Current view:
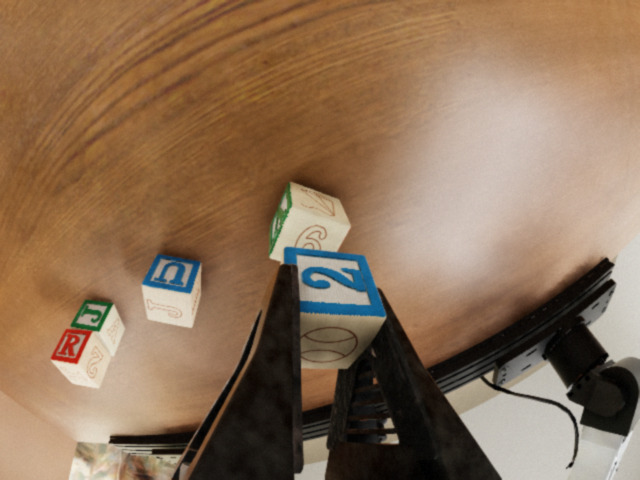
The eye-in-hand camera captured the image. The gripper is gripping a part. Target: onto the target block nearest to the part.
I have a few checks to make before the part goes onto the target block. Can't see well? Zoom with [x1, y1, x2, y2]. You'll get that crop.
[160, 120, 410, 370]
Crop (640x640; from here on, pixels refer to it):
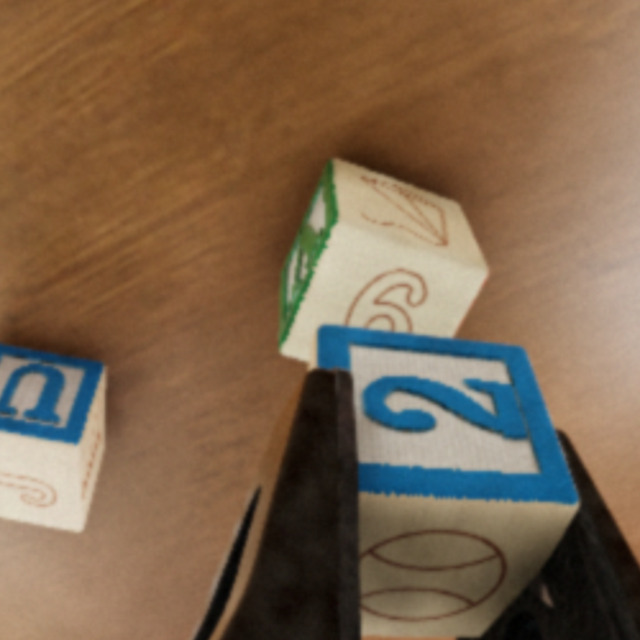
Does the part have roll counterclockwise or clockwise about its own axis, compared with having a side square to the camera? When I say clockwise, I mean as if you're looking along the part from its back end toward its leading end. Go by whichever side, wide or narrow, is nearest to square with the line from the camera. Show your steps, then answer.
Across its leading end, its midline runs from [301, 401] to [498, 419]
Square to the camera, that would run from [302, 424] to [502, 397]
So it's rolled about 18° clockwise
Final answer: Clockwise
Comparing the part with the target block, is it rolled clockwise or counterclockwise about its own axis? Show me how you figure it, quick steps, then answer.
Across its leading end, its midline runs from [301, 401] to [498, 419]
Matched to the target block, that would run from [307, 384] to [490, 434]
So it's rolled about 13° counterclockwise
Final answer: Counterclockwise
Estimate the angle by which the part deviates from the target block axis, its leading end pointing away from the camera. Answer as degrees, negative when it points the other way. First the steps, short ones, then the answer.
If it were straight, the part would be seen about 41° from end-on
It's seen about 43° from end-on
Its back end leans 43 - 41 = 2° farther from the camera, so its leading end points closer to the camera
Final answer: -2
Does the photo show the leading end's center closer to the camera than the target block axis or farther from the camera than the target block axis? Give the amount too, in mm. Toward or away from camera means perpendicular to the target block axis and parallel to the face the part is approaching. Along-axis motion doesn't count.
0.3 mm closer
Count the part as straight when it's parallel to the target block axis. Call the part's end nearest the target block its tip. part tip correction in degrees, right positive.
-2
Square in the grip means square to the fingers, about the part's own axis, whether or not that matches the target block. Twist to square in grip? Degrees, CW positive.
+12°
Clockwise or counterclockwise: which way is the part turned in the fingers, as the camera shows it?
counterclockwise
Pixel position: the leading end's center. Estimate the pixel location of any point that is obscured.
[402, 411]
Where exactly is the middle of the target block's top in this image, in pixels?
[382, 314]
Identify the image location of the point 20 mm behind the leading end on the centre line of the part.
[417, 515]
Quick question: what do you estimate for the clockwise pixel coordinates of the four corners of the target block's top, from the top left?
[335, 216], [493, 271], [422, 397], [276, 356]
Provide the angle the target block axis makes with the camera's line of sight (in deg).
33
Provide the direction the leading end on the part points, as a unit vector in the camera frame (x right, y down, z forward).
[-0.10, -0.56, 0.82]
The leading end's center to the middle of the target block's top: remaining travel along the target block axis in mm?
27.1 mm
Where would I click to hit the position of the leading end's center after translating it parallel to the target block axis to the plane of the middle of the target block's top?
[384, 313]
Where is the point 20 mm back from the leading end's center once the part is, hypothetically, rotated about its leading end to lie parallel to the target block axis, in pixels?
[422, 511]
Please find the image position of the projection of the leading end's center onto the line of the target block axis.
[401, 413]
